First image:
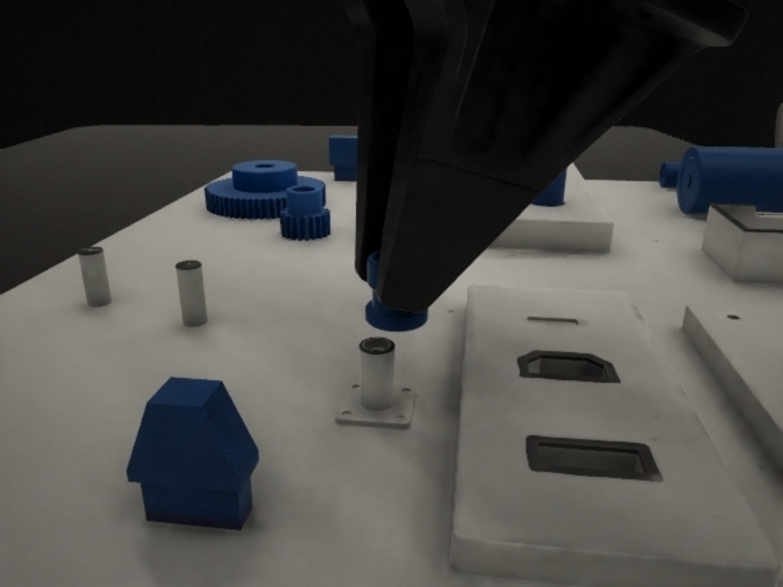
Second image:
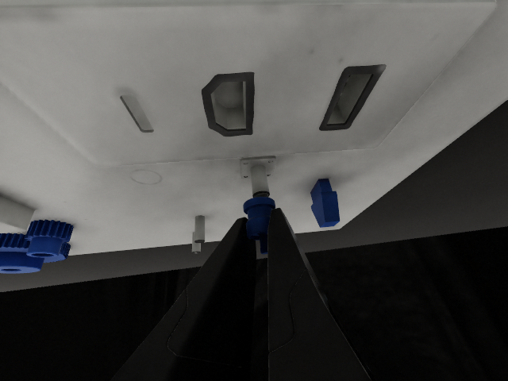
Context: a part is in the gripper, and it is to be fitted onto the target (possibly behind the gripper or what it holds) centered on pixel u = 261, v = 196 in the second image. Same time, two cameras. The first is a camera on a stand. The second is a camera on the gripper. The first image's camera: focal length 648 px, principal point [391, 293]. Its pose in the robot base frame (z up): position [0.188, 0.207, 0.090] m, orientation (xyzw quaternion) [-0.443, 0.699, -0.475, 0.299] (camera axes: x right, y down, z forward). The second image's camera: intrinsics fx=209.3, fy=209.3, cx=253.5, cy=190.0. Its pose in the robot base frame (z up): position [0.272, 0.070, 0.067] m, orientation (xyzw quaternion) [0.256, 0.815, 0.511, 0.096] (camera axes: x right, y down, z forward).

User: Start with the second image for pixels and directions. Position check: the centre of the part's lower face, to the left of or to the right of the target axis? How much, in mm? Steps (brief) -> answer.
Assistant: Leading end at [258, 203], target at [261, 196]
Gap along the axis ≈ 5.6 mm
Pushed straight on, it lands at [257, 192]
Its miss has a component of 3.4 px to the left
Scale that way ≈ 2.11 px/mm
Offset = 3.4 / 2.11 = 1.6 mm
Final answer: left, 1.6 mm
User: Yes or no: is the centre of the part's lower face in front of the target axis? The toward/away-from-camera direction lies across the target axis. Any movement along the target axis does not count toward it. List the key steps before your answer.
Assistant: The second image: leading end at [258, 203], target at [261, 196]
The first image: leading end at [396, 319], target at [376, 344]
Let g be the gap along the axis, d the offset away from the second image's camera, and s the offset to the right in the second image
s ≈ -1.6 mm
In the second image it looks 3.1 mm out along the axis: 0.9 g + 0.43 d = 3.1
In the first image it looks 4.6 mm across the axis (right is positive): -1.0 d - 0.04 s = 4.6
Solving: g = 5.6 mm, d = -4.5 mm
Final answer: yes
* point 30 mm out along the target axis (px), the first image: [376, 218]
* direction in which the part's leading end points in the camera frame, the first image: [-0.01, 0.93, 0.37]
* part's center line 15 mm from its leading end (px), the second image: [262, 235]
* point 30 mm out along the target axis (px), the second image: [270, 260]
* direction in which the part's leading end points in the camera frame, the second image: [-0.10, -0.88, 0.46]
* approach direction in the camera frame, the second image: [-0.11, -0.88, 0.46]
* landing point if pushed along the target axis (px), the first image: [396, 341]
